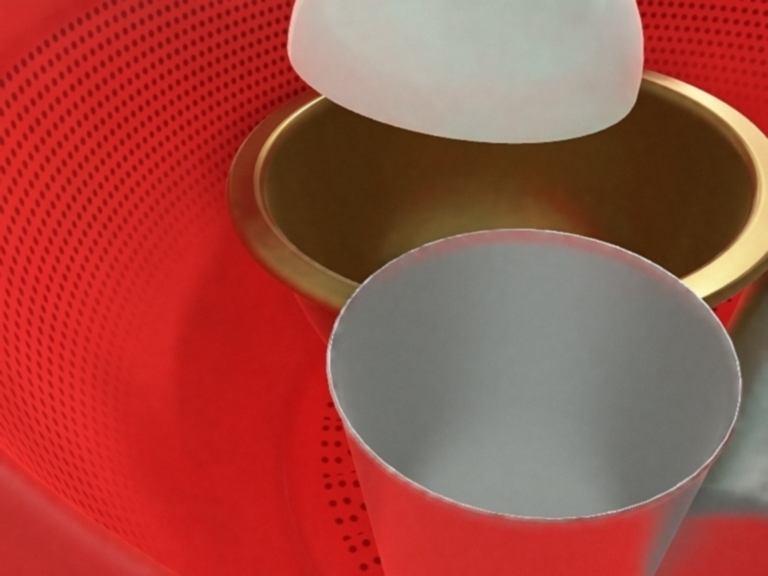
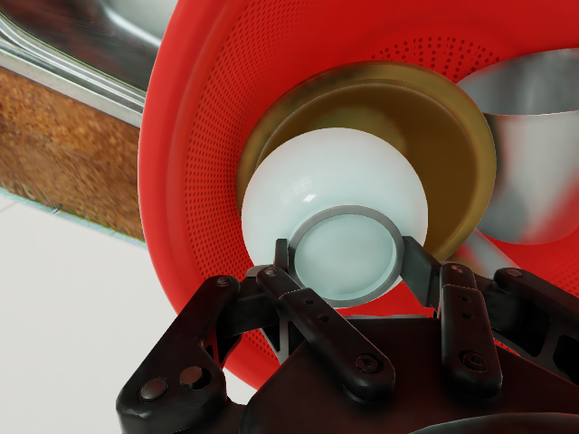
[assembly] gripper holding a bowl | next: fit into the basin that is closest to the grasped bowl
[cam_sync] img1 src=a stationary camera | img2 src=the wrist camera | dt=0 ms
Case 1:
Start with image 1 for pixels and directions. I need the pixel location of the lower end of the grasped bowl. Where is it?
(461, 63)

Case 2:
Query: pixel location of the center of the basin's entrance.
(498, 153)

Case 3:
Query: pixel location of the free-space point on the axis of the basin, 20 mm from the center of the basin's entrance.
(500, 102)

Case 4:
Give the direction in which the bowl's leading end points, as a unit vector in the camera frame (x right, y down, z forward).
[-0.10, 0.79, 0.61]

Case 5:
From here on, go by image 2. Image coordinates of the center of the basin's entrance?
(359, 202)

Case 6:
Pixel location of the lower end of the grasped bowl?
(330, 218)

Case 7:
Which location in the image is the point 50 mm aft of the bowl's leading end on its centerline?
(343, 255)

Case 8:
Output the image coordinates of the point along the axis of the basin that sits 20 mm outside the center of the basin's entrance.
(364, 216)

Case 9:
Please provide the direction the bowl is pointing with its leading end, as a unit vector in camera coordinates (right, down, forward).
[-0.01, -0.40, 0.92]

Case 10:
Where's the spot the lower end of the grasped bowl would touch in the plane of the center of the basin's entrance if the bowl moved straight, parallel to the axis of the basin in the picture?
(328, 201)

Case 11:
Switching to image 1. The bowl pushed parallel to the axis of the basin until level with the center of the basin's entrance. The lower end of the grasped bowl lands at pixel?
(460, 127)

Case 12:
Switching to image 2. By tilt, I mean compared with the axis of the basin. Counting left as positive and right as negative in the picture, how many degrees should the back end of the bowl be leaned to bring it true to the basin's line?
5.5°

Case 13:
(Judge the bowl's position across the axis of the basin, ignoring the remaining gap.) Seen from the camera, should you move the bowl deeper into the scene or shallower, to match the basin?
Deeper

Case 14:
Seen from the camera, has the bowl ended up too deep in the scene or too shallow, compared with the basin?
Too shallow

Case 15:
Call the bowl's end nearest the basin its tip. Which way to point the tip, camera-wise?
Toward the camera.

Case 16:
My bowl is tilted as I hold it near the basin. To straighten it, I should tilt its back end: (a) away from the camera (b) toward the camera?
a

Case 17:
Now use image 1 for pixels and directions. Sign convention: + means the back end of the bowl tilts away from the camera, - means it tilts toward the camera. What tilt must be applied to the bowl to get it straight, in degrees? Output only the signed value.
-2.3

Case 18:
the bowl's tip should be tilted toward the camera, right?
no
